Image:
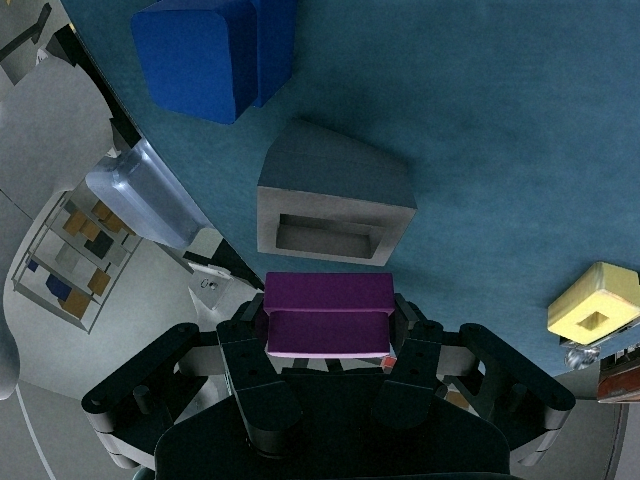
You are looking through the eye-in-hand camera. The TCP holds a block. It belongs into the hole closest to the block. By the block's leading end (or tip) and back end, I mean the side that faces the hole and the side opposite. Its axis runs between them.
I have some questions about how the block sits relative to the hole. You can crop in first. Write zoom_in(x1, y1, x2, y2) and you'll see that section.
zoom_in(220, 170, 440, 390)
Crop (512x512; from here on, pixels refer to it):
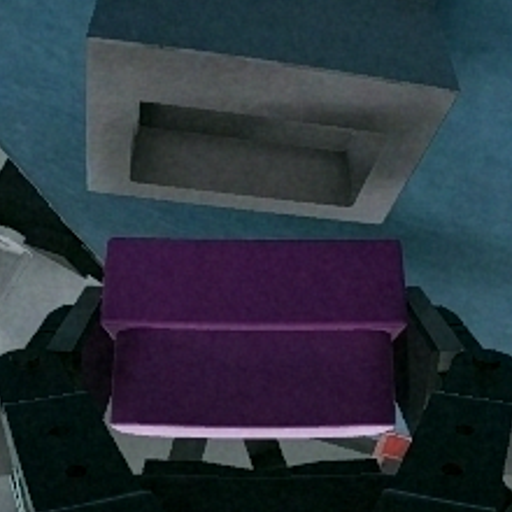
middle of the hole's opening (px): (253, 159)
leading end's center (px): (253, 263)
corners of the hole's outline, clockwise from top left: (134, 100), (390, 134), (351, 207), (129, 181)
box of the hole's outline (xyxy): [129, 100, 390, 207]
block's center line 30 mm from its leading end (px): (253, 393)
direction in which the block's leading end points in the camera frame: [0.01, -0.88, 0.48]
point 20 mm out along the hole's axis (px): (253, 222)
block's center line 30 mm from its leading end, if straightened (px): (252, 387)
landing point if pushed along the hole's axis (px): (254, 155)
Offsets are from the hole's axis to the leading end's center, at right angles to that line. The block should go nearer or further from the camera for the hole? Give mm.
Further, 2 mm.
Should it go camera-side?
No.
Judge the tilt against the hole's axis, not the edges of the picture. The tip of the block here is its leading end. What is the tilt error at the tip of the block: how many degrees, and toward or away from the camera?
10.7° toward the camera
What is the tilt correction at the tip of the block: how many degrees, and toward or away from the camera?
10.7° away from the camera
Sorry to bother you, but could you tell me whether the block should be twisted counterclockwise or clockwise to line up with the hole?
Clockwise
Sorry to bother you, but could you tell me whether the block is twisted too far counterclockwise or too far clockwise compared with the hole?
Counterclockwise
